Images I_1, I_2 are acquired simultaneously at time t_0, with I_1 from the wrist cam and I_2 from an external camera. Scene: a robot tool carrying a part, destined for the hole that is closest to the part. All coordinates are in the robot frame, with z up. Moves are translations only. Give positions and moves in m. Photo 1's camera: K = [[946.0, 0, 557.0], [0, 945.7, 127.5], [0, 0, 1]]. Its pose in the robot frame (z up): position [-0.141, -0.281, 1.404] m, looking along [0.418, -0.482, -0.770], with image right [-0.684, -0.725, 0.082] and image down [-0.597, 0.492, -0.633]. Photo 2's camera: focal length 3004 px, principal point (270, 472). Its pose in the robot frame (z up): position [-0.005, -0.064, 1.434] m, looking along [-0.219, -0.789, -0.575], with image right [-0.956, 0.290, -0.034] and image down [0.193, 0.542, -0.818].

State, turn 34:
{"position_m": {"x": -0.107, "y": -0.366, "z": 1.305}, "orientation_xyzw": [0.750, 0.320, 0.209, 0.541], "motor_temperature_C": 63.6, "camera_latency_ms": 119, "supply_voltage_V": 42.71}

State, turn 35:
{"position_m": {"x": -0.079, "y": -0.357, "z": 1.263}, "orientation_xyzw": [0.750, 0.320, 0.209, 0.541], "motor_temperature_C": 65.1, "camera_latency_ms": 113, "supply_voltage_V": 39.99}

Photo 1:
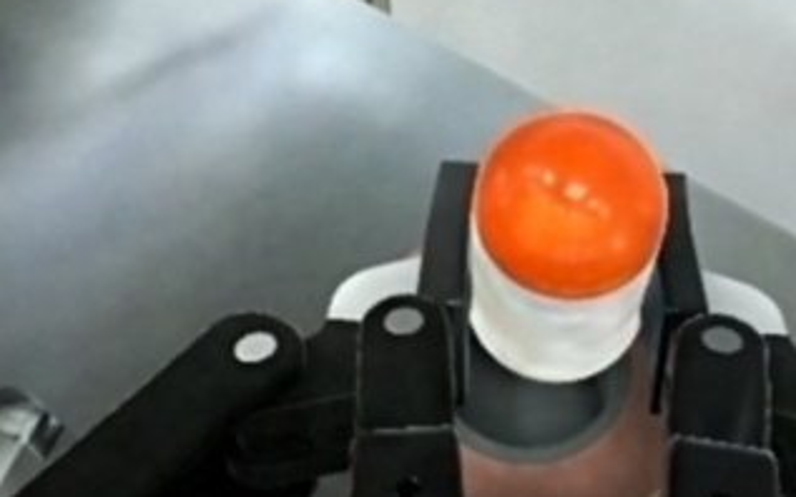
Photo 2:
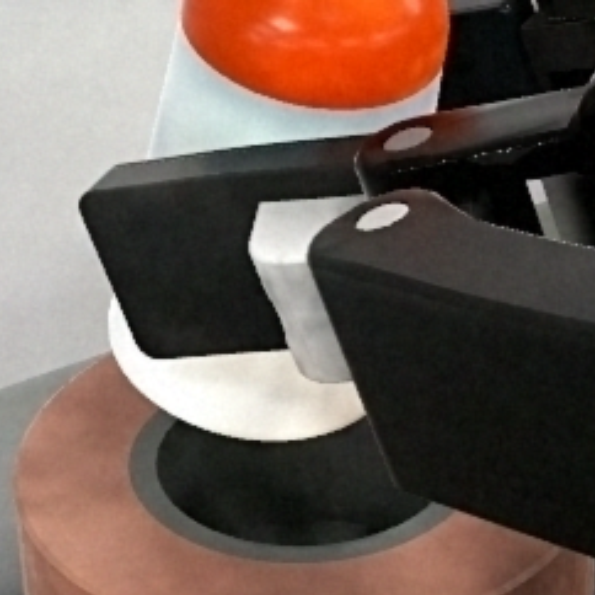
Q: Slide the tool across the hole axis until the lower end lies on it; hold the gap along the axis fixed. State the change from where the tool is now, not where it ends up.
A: {"x": -0.003, "y": 0.010, "z": 0.000}
